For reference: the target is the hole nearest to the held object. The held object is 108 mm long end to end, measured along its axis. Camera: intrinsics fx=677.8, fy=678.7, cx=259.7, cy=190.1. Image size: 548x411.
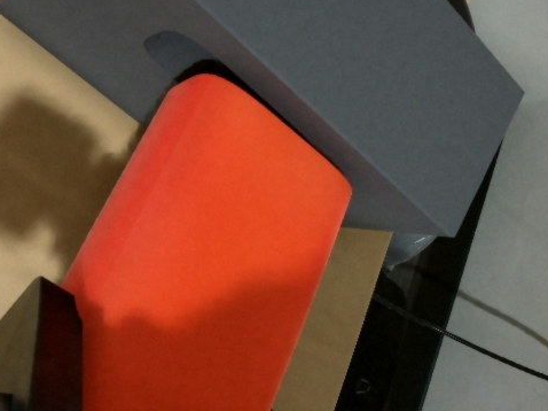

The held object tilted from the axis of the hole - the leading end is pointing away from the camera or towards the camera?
away

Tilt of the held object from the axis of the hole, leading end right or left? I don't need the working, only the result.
left

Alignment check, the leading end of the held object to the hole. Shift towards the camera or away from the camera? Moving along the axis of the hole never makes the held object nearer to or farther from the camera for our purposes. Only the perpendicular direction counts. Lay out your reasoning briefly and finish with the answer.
Leading end at (262, 143), hole at (235, 105)
Gap along the axis ≈ 4.6 mm
Pushed straight in, it lands at (274, 125)
Its miss has a component of 4.2 px towards the camera
Scale that way ≈ 1.88 px/mm
Offset = 4.2 / 1.88 = 2.2 mm
Answer: away

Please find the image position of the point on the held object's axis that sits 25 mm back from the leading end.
(213, 253)

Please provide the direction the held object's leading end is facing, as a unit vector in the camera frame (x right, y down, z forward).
[0.36, -0.81, 0.46]

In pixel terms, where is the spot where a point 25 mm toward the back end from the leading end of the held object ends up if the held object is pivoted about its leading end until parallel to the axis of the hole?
(196, 252)
